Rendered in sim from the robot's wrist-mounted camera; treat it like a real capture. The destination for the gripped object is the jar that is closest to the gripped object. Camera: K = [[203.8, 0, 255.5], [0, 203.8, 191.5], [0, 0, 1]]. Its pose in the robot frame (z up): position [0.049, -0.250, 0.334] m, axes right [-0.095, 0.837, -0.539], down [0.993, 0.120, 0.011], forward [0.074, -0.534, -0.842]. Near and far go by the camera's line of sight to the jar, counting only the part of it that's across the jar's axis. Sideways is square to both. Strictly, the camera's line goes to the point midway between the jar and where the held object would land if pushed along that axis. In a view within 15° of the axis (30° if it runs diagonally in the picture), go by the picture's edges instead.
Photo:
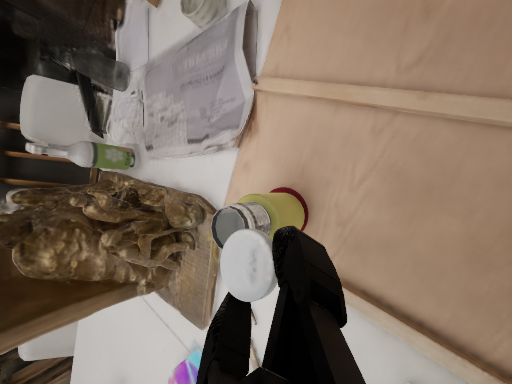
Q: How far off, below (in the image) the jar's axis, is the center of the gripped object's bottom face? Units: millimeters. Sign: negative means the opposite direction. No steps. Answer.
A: +38.7
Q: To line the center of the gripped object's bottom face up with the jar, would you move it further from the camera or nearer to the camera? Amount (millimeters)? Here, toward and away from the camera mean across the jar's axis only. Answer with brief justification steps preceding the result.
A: Leading end at (251, 262), jar at (227, 229)
Gap along the axis ≈ 28.0 mm
Pushed straight on, it lands at (267, 254)
Its miss has a component of 29.8 px nearer to the camera
Scale that way ≈ 0.74 px/mm
Offset = 29.8 / 0.74 = 40.3 mm
Final answer: Further, 40.3 mm
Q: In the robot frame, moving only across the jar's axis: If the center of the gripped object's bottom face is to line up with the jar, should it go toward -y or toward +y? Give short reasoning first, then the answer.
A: Move toward the bottom of the picture ≈ -38.7 mm, along [0.86, 0.50, 0.00]
Move further from the camera ≈ 40.3 mm, along [0.50, -0.86, 0.00]
y: -38.7 × 0.5 + 40.3 × -0.86 = -54.0 mm
Final answer: -y
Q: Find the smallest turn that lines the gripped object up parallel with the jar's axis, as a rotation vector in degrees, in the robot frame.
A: [-6, 11, 0]
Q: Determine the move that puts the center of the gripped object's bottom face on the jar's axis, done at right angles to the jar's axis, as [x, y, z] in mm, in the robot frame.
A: [-13.1, -54.3, 0.0]
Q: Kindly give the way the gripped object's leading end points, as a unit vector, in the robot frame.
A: [0.19, 0.10, -0.98]
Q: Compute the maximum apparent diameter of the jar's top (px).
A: 46 px
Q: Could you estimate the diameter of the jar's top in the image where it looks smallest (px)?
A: 34 px
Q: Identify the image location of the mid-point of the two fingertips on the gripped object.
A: (260, 254)
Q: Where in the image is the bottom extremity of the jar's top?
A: (234, 252)
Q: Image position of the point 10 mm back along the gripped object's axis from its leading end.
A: (244, 263)
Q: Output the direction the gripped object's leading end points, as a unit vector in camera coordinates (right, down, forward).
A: [0.59, 0.19, 0.78]
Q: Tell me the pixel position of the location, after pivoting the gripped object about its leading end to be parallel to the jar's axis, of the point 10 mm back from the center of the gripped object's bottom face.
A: (245, 266)
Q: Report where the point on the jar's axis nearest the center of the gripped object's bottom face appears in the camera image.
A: (209, 234)
